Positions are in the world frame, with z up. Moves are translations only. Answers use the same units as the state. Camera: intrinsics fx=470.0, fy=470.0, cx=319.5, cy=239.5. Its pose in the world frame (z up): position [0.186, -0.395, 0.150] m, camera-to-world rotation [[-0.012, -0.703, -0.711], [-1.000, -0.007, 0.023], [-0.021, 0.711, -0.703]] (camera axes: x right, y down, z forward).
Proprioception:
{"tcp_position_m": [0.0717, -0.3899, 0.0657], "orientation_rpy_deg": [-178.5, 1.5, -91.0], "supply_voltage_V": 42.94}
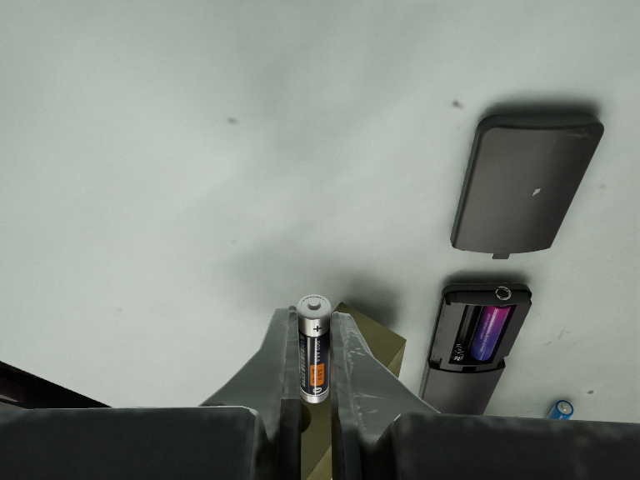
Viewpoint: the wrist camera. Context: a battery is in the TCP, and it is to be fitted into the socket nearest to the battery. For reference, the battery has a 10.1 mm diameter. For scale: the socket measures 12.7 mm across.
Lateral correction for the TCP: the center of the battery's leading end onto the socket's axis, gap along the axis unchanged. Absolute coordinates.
[0.0717, -0.3820, 0.0662]

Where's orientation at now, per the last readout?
[-178.5, 1.5, -91.0]
